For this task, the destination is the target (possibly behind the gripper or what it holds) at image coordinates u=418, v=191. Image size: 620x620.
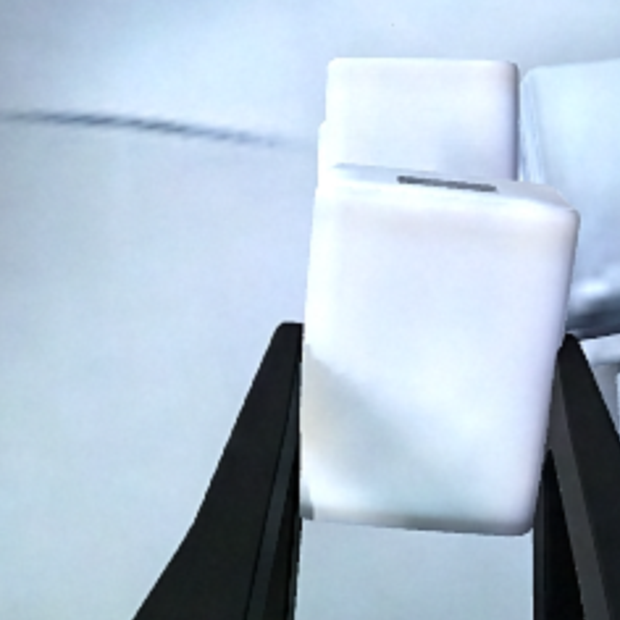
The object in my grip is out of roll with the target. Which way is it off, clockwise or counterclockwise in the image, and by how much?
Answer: Clockwise, by 6°.
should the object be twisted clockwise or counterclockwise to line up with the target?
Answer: counterclockwise
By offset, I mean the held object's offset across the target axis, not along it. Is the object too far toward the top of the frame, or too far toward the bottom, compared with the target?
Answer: Too far toward the bottom
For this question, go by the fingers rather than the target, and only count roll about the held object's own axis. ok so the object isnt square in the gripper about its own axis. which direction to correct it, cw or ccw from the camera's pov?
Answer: ccw
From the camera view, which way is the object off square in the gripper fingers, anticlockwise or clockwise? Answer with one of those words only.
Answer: clockwise
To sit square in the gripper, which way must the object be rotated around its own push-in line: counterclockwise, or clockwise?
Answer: It must be rotated counterclockwise, by 3 degrees.
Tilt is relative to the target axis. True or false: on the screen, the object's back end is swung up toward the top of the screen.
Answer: False
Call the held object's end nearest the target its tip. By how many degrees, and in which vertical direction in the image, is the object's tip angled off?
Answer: 16° up
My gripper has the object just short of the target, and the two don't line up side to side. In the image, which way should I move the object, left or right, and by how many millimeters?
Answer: Left, 1.4 mm
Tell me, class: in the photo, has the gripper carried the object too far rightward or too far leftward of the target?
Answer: It has carried it too far rightward.
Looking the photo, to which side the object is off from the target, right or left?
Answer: Right
